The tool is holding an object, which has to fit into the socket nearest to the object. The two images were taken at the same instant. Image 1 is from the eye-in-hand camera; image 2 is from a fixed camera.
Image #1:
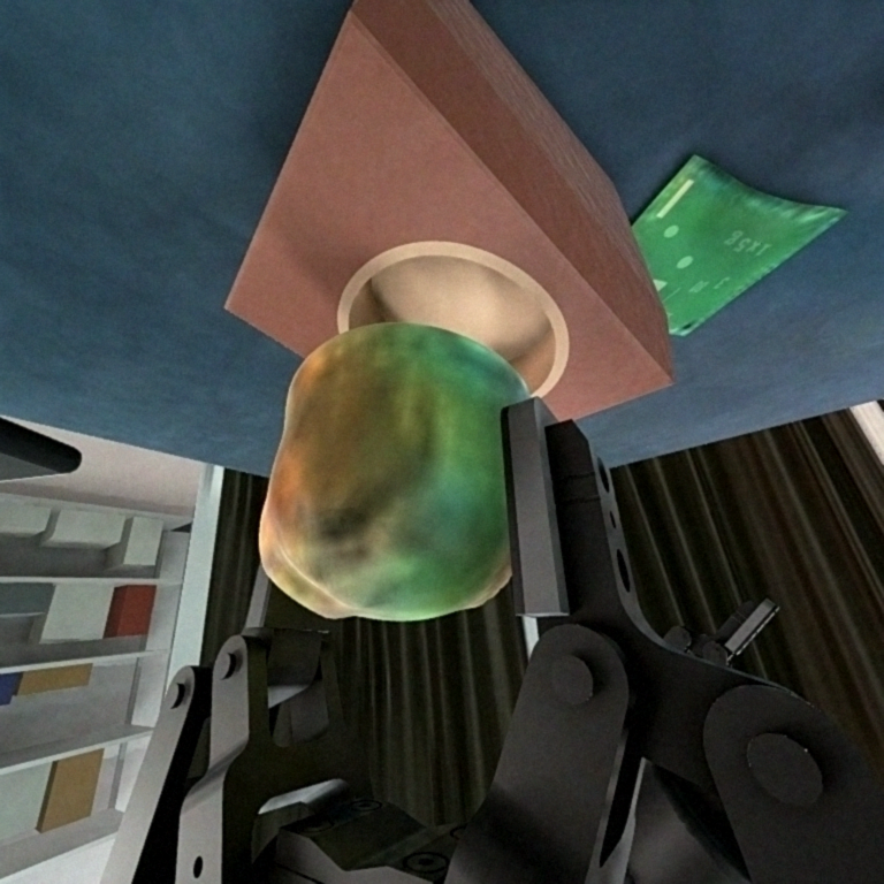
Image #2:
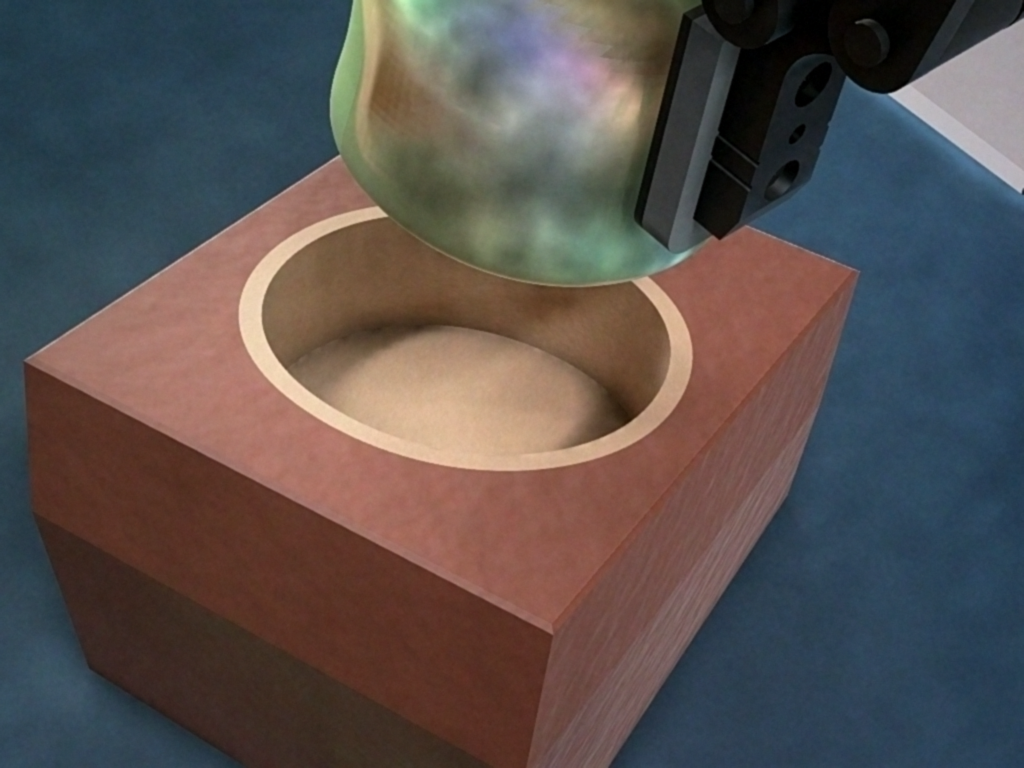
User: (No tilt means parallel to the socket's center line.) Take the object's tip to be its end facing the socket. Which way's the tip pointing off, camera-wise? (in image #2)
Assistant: Away from the camera.
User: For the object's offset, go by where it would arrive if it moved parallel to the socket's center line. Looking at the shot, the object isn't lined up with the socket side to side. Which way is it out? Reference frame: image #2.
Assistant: Right
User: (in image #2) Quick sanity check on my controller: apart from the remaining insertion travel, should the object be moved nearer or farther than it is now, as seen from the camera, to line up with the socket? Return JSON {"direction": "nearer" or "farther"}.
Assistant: {"direction": "nearer"}
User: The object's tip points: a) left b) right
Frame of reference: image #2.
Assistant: a
